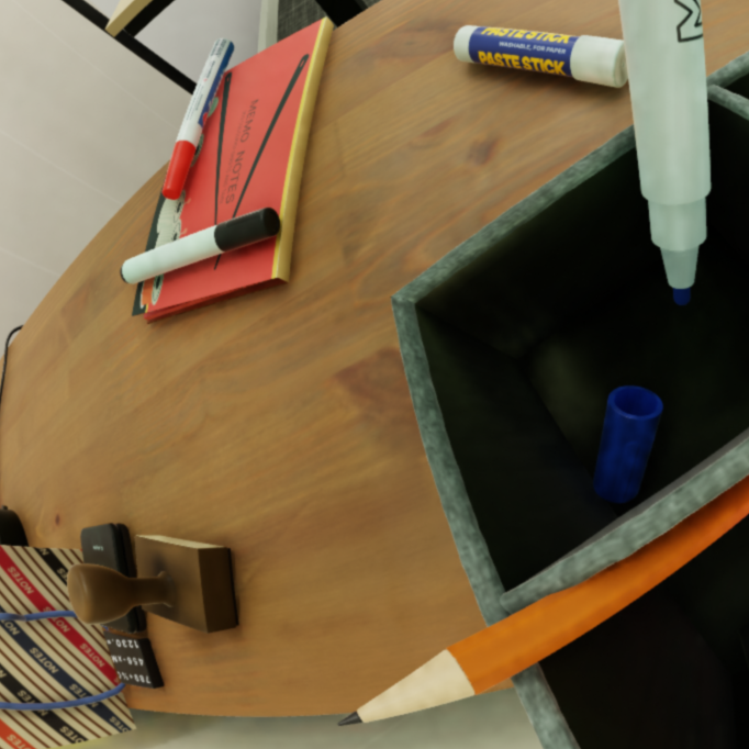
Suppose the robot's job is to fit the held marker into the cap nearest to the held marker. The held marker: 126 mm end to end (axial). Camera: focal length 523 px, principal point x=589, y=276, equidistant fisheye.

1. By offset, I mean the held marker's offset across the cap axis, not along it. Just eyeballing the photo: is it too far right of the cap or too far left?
It's too far right.

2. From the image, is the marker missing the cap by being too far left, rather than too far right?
No

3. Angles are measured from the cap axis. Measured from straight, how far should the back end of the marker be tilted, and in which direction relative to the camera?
13.6°, away from the camera

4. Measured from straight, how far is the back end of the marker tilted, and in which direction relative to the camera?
13.6°, toward the camera

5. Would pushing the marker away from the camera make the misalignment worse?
No

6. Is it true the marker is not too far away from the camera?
Yes

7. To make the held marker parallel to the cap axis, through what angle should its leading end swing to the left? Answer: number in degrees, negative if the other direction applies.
12.6

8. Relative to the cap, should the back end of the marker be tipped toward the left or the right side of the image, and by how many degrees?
Toward the right side, 12.6 degrees

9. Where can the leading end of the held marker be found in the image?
x=682, y=301

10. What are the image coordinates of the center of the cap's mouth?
x=635, y=401

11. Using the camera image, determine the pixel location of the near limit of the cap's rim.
x=632, y=415

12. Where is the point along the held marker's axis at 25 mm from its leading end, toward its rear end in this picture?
x=677, y=207

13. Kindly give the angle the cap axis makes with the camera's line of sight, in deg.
53.7

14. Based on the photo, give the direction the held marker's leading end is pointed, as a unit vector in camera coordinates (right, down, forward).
[0.14, 0.82, 0.55]

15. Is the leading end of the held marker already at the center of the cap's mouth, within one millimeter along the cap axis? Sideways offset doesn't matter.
No

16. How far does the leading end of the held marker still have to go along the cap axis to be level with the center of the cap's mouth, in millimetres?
33 mm

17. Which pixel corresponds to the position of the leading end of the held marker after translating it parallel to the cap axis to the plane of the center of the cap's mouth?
x=655, y=411

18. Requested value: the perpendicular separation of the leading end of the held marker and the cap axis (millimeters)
6
